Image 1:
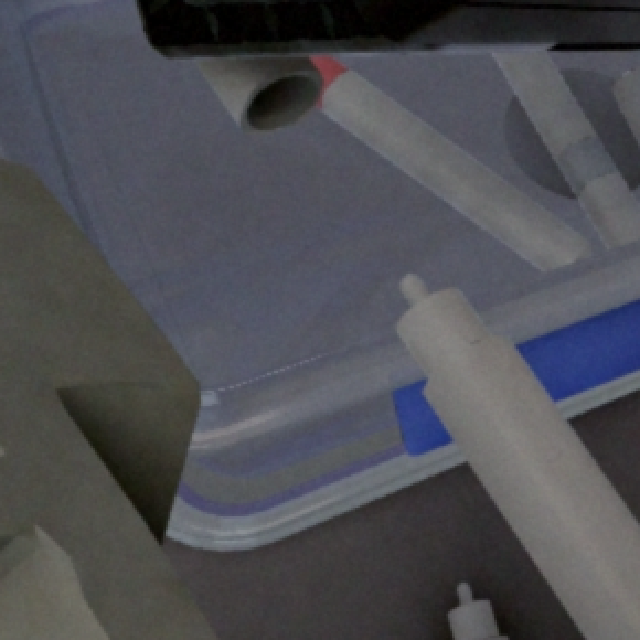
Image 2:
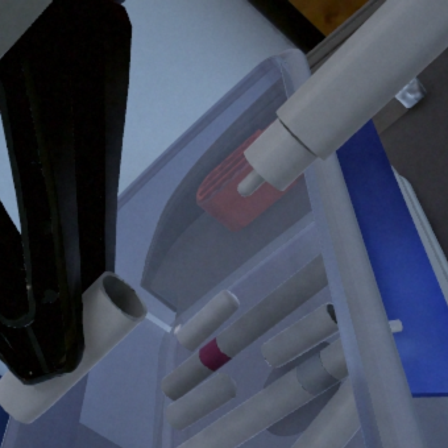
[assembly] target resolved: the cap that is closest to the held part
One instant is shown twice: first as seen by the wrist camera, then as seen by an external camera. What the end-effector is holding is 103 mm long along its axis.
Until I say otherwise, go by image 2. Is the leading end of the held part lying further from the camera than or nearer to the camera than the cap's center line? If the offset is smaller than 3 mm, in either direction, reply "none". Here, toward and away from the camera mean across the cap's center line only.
none
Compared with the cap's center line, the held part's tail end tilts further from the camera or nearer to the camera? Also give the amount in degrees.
1° nearer
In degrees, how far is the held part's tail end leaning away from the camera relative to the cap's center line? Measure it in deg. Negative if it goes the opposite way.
-1
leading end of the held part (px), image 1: (405, 276)
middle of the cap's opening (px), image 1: (282, 102)
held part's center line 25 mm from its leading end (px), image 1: (502, 420)
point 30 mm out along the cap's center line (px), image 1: (394, 262)
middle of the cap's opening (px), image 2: (123, 296)
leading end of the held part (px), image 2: (239, 194)
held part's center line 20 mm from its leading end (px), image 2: (319, 117)
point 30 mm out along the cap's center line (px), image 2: (226, 195)
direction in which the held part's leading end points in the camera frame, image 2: [-0.64, 0.66, 0.39]
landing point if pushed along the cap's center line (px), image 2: (130, 299)
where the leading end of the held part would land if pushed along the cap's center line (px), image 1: (287, 109)
